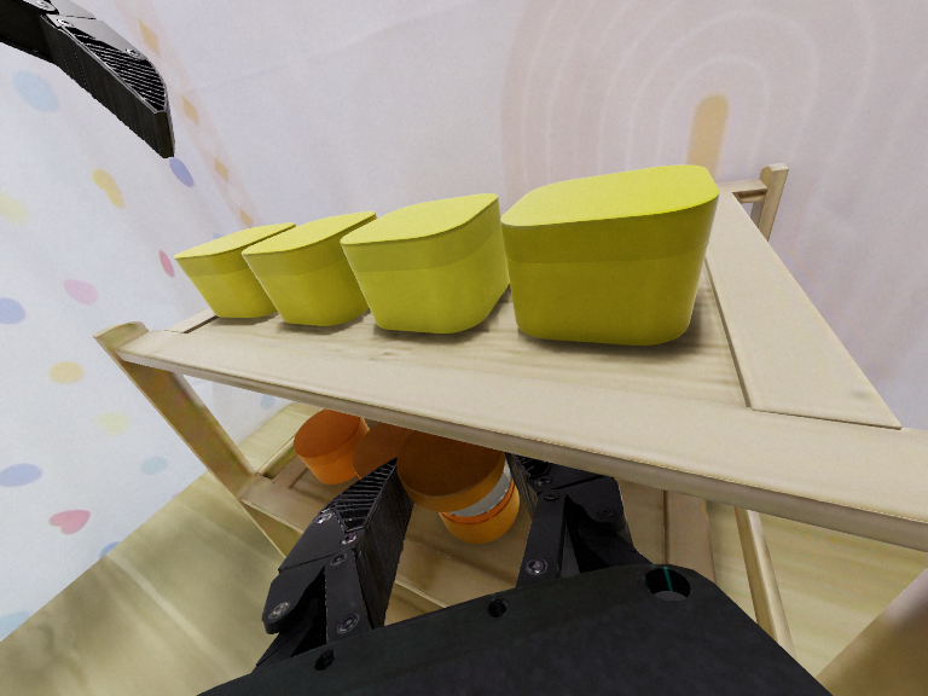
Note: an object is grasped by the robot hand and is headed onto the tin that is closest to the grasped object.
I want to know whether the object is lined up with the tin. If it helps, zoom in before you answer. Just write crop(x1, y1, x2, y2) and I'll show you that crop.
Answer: crop(300, 370, 570, 640)
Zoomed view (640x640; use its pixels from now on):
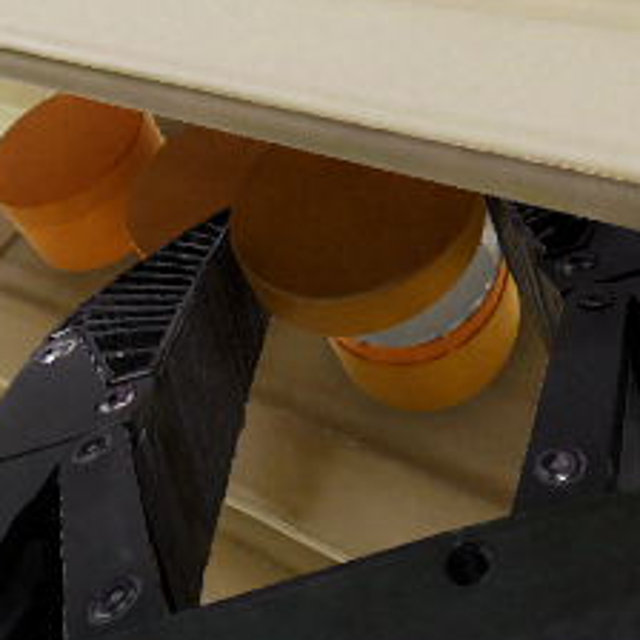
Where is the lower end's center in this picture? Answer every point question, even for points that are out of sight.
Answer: (364, 219)
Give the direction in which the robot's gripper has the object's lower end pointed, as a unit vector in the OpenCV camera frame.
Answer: [0.23, 0.84, 0.49]
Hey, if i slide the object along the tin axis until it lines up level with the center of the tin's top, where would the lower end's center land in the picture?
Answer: (396, 305)
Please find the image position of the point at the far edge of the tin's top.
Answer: (375, 174)
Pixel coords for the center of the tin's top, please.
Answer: (403, 247)
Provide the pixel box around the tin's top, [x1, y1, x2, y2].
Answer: [307, 167, 502, 347]
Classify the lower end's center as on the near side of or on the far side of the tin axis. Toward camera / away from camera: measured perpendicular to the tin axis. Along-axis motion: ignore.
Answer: Near side
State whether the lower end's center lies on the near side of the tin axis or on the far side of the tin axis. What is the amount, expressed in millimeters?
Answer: Near side, 13.8 mm
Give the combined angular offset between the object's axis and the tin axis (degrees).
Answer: 4°
